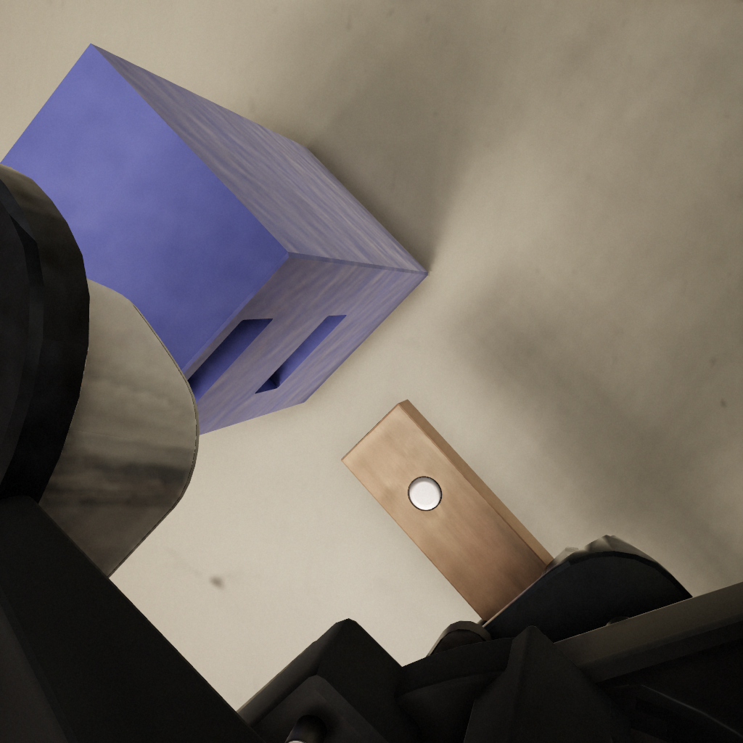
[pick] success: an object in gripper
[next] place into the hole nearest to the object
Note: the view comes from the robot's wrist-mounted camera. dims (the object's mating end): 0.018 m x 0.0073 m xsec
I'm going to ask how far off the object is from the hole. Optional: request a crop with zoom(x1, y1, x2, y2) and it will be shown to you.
zoom(210, 210, 620, 620)
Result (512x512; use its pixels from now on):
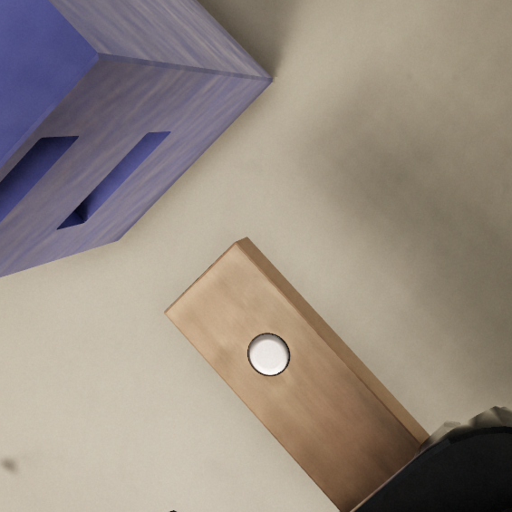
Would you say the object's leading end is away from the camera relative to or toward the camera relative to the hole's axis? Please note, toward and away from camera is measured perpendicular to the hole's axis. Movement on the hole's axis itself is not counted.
Toward
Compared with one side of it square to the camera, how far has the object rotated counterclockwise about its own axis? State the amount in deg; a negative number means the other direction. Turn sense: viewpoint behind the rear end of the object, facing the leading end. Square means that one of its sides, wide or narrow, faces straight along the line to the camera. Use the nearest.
+19
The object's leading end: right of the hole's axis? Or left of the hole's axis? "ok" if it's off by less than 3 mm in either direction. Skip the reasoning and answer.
ok
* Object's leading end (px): [205, 274]
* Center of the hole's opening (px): [114, 179]
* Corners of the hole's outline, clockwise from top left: [147, 132], [171, 131], [84, 223], [55, 230]
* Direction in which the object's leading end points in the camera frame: [-0.67, -0.73, 0.15]
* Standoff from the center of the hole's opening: 22.7 mm
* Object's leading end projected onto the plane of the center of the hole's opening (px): [114, 176]
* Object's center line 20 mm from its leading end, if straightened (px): [287, 362]
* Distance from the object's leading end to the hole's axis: 2.0 mm
